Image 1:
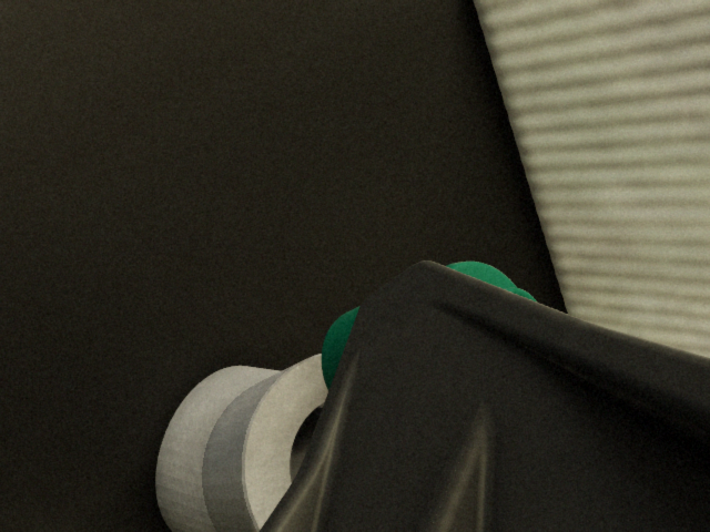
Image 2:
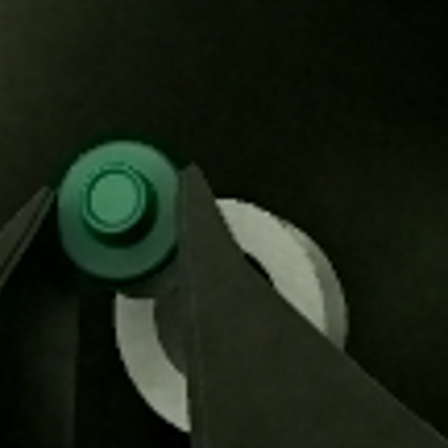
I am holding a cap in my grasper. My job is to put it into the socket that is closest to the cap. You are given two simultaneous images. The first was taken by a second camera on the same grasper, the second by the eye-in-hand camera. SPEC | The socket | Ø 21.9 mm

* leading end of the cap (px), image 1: (367, 366)
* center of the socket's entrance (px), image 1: (356, 465)
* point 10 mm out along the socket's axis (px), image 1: (384, 461)
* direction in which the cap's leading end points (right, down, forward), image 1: [-0.59, 0.28, 0.76]
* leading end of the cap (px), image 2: (143, 243)
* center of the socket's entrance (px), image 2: (216, 313)
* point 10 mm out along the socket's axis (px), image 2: (200, 313)
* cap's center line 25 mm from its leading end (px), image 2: (116, 203)
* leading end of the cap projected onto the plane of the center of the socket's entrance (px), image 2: (162, 247)
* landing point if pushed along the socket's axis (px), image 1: (340, 377)
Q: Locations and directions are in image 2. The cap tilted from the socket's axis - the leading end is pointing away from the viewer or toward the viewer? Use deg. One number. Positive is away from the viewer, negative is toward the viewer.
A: 9.2
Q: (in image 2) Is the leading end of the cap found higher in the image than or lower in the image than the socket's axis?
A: higher
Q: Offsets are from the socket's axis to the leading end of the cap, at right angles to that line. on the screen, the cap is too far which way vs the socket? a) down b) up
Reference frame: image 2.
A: b
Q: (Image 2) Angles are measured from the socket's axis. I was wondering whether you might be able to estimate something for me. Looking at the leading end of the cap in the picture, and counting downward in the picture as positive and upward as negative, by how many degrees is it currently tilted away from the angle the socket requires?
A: +9.3°
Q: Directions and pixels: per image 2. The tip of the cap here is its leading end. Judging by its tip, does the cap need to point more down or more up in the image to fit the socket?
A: up
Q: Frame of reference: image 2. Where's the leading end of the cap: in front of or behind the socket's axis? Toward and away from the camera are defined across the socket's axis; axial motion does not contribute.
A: behind
